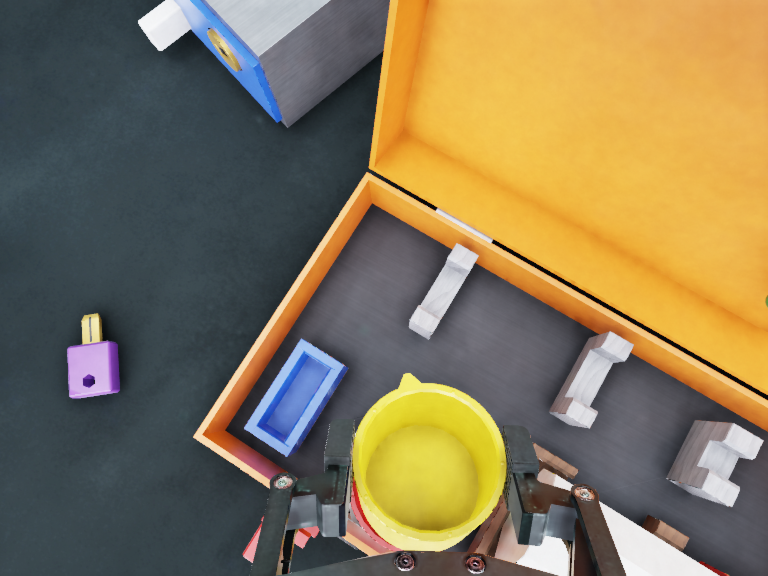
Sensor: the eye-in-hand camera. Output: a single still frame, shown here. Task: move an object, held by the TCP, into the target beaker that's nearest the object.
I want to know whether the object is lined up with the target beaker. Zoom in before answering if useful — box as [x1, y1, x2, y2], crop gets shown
[300, 336, 540, 576]
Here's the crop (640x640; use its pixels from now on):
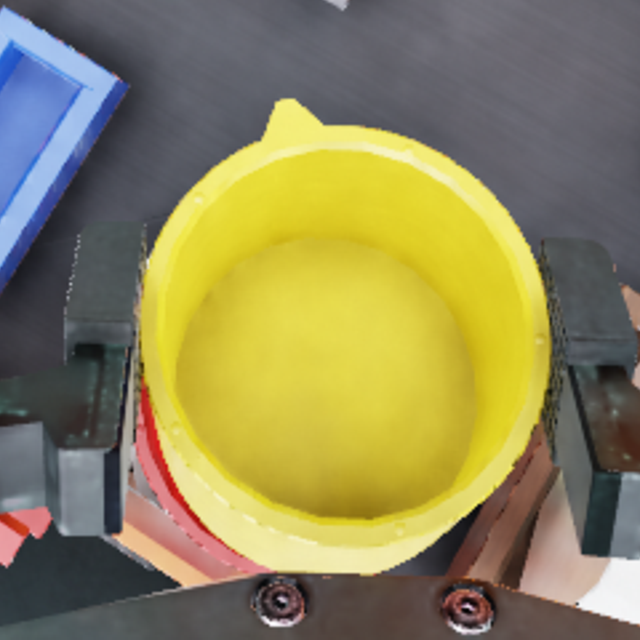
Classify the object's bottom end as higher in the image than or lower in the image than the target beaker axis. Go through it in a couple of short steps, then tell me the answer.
Leading end at [323, 392], target beaker at [308, 391]
Gap along the axis ≈ 18.5 mm
Pushed straight in, it lands at [318, 373]
Its miss has a component of 17.8 px up in the image
Scale that way ≈ 6.82 px/mm
Offset = 17.8 / 6.82 = 2.6 mm
=> higher
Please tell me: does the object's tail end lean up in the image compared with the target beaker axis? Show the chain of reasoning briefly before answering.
Leading end at [323, 392]
30 mm back along its center line: [337, 346]
If it were straight, that would be at [333, 430]
The difference has a component of 82.5 px up in the image
At about 8.56 px/mm, that's 82.5 / 8.56 = 9.6 mm
Its tail end leans asin(9.6 / 30) = 19° that way, so its leading end points down in the image
=> yes
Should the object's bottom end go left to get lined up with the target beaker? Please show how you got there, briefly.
Leading end at [323, 392], target beaker at [308, 391]
Gap along the axis ≈ 18.5 mm
Pushed straight in, it lands at [318, 373]
Its miss has a component of 10.3 px right
Scale that way ≈ 6.5 px/mm
Offset = 10.3 / 6.5 = 1.6 mm
=> yes
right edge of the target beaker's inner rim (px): [475, 392]
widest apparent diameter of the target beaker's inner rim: 347 px
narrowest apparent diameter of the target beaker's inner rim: 324 px
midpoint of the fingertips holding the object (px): [340, 309]
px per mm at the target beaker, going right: 6.5
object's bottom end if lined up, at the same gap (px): [312, 411]
